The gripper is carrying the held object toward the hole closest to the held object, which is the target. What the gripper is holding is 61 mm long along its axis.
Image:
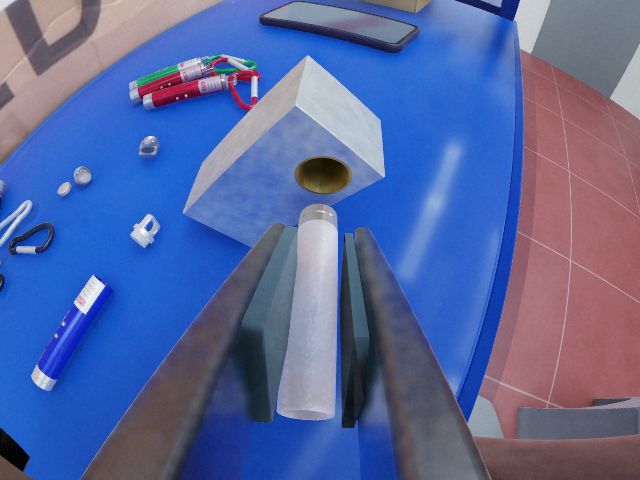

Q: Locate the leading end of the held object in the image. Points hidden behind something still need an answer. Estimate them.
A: [318, 214]
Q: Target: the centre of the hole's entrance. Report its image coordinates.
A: [323, 176]
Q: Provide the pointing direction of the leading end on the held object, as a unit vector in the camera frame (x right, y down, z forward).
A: [0.07, -0.73, 0.68]
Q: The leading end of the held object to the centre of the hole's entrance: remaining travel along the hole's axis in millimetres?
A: 7 mm
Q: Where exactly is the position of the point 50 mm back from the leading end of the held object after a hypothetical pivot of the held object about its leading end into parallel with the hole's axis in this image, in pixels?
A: [303, 375]
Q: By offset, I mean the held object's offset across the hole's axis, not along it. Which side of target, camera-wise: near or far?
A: Far.
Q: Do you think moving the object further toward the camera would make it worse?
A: No
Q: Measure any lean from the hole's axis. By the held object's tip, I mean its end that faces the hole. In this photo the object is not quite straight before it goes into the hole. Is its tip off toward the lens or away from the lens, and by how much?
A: Away from the lens, 12.2°
